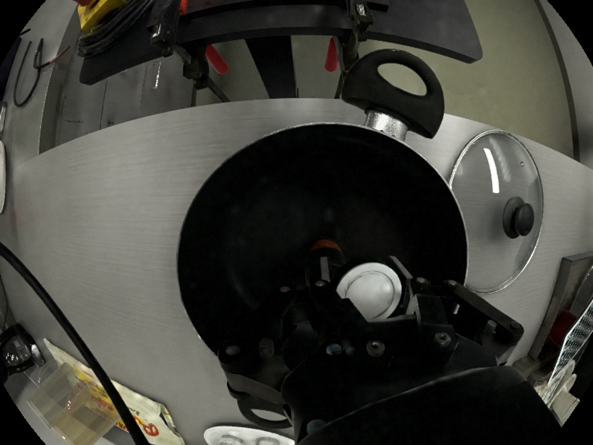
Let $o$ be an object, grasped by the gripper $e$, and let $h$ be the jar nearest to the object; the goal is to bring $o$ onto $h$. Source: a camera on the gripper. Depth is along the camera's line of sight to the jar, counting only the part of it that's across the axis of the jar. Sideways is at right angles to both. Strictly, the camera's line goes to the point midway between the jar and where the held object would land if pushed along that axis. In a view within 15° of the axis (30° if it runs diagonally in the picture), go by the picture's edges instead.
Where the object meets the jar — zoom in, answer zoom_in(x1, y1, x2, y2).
zoom_in(270, 190, 430, 350)
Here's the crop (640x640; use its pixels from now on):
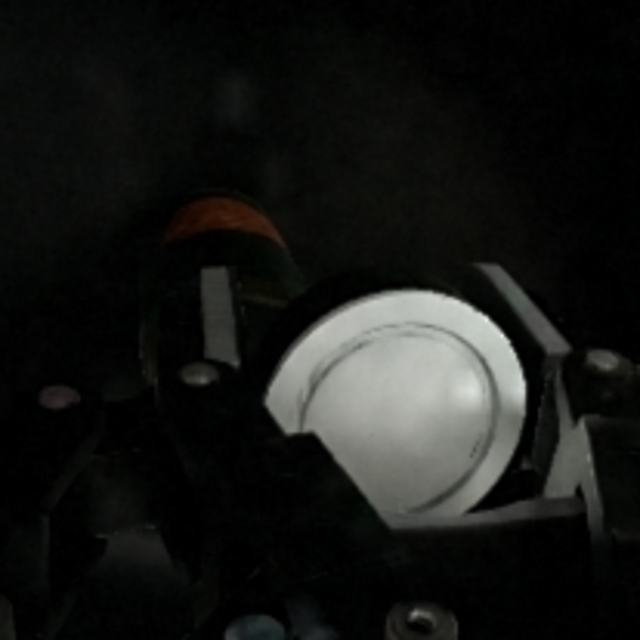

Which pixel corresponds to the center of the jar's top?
[243, 379]

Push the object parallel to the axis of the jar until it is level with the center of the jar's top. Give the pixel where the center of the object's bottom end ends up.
[329, 309]

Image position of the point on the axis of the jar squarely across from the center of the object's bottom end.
[266, 471]

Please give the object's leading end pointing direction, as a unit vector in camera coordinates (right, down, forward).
[0.05, -0.11, 0.99]

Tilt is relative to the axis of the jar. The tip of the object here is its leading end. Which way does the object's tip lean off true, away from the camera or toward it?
Away

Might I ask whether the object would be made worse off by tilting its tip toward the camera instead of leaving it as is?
No

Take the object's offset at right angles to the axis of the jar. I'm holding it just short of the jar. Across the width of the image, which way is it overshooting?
To the right.

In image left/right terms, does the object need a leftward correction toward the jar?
Yes

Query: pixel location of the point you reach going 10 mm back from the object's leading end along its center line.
[388, 413]

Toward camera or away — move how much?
7 mm away from the camera.

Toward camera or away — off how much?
7 mm toward the camera.

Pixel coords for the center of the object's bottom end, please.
[373, 388]

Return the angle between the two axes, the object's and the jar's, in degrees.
3
